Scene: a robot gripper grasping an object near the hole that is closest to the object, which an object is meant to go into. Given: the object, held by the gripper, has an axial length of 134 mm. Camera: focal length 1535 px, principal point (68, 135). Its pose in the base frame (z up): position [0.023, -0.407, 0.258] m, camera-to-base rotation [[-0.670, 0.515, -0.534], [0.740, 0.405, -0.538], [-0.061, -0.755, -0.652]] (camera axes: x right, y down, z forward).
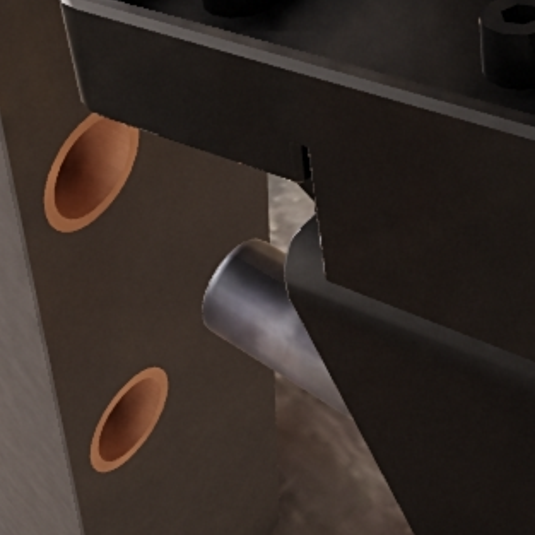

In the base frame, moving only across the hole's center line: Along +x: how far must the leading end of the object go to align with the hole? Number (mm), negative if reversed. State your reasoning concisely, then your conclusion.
Move toward the bottom of the picture ≈ -4.2 mm, along [0.79, 0.00, -0.61]
Move to the far side ≈ -4.6 mm, along [-0.61, 0.00, -0.79]
x: -4.2 × 0.79 + -4.6 × -0.61 = -0.5 mm
Answer: -0.5
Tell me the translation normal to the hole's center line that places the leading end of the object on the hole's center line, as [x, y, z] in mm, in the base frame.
[-0.5, 0.0, 6.2]
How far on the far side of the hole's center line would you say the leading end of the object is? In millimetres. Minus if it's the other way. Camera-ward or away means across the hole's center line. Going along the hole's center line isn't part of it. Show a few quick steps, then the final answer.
Leading end at (230, 282), hole at (92, 168)
Gap along the axis ≈ 24.5 mm
Pushed straight in, it lands at (92, 203)
Its miss has a component of 16.9 px to the far side
Scale that way ≈ 3.66 px/mm
Offset = 16.9 / 3.66 = 4.6 mm
Answer: +4.6
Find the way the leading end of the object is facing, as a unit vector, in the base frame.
[0.01, -1.00, 0.02]
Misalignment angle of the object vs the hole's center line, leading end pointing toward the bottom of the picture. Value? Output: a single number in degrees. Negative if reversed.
0
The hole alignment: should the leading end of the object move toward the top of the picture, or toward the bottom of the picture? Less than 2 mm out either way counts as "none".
Up
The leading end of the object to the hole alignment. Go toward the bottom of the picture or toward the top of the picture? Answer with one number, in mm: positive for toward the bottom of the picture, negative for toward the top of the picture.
-4.2
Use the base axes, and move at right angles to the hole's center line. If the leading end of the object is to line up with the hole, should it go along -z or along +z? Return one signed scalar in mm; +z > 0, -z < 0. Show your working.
Move toward the bottom of the picture ≈ -4.2 mm, along [0.79, 0.00, -0.61]
Move to the far side ≈ -4.6 mm, along [-0.61, 0.00, -0.79]
z: -4.2 × -0.61 + -4.6 × -0.79 = 6.2 mm
Answer: +6.2
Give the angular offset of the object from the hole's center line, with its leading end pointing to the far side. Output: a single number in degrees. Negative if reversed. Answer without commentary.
-1
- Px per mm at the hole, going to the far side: 3.7
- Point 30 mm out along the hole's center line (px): (267, 265)
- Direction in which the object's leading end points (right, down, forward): [-0.75, -0.42, 0.52]
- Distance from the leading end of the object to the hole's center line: 6.2 mm
